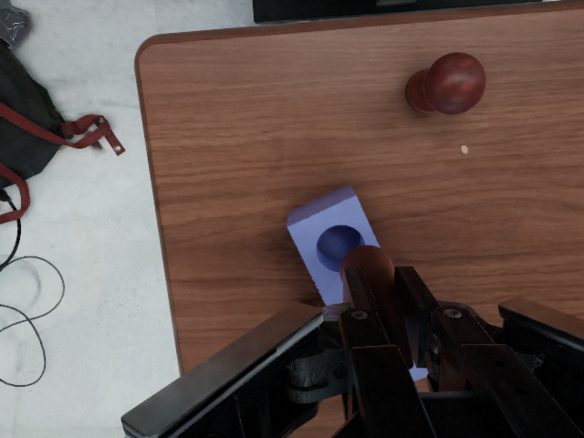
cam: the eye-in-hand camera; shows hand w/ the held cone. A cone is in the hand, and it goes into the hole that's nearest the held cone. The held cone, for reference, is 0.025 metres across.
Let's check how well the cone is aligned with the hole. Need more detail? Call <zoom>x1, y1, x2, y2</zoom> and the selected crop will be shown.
<zoom>250, 180, 470, 400</zoom>
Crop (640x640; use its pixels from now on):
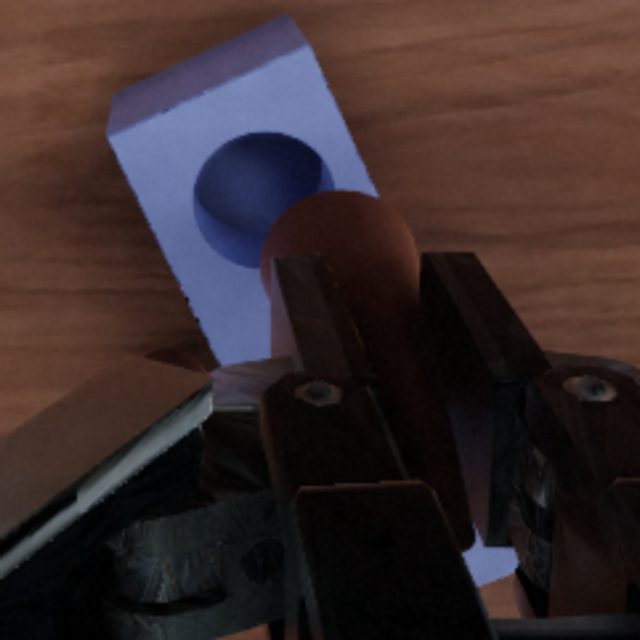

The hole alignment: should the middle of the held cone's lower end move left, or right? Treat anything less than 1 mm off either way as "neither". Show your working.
Leading end at (338, 264), hole at (264, 201)
Gap along the axis ≈ 32.0 mm
Pushed straight in, it lands at (313, 204)
Its miss has a component of 45.3 px right
Scale that way ≈ 5.45 px/mm
Offset = 45.3 / 5.45 = 8.3 mm
Answer: Left

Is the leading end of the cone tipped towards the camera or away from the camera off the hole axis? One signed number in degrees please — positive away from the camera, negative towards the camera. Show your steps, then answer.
If it were straight, the cone would be seen about 22° from end-on
It's seen about 23° from end-on
Its tail end leans 23 - 22 = 1° away from the camera, so its leading end points towards the camera
Answer: -1

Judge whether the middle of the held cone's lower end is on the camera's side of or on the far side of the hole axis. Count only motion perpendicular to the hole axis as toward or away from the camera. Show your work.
Leading end at (338, 264), hole at (264, 201)
Gap along the axis ≈ 32.0 mm
Pushed straight in, it lands at (313, 204)
Its miss has a component of 18.4 px away from the camera
Scale that way ≈ 5.18 px/mm
Offset = 18.4 / 5.18 = 3.6 mm
Answer: Far side
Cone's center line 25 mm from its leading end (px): (366, 329)
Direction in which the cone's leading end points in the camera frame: [0.01, -0.24, 0.97]
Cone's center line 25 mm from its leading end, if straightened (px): (363, 327)
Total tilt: 1°
